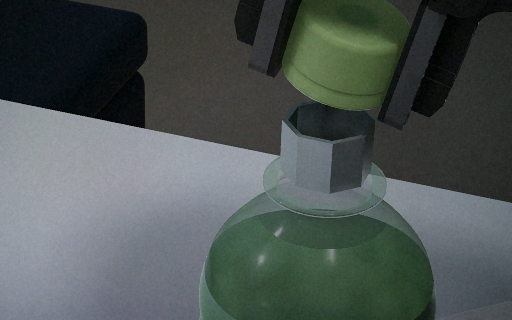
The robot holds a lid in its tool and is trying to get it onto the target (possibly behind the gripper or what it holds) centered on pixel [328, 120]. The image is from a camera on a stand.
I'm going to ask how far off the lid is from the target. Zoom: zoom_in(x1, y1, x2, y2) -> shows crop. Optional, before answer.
zoom_in(250, 0, 450, 200)
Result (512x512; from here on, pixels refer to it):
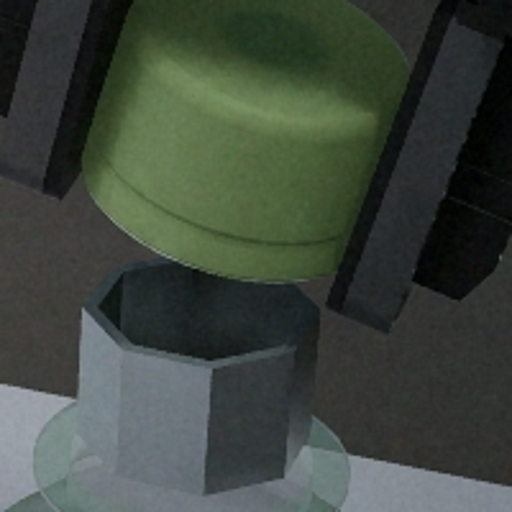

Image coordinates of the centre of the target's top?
(201,308)

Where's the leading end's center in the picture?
(224,193)

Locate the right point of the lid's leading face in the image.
(367,228)

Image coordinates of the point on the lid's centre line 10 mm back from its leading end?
(252,109)

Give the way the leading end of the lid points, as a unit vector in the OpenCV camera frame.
[-0.23, 0.77, 0.59]

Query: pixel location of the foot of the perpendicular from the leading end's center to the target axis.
(209,189)

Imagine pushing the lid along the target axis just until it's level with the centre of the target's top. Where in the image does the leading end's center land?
(216,312)

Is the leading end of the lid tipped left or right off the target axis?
Left

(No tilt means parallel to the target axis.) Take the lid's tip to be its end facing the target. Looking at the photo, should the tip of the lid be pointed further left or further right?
It should be pointed further right.

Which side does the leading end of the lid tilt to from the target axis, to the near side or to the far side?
Far side

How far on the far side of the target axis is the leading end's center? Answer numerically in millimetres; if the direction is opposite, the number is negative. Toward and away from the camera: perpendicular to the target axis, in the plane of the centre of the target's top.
-0.6
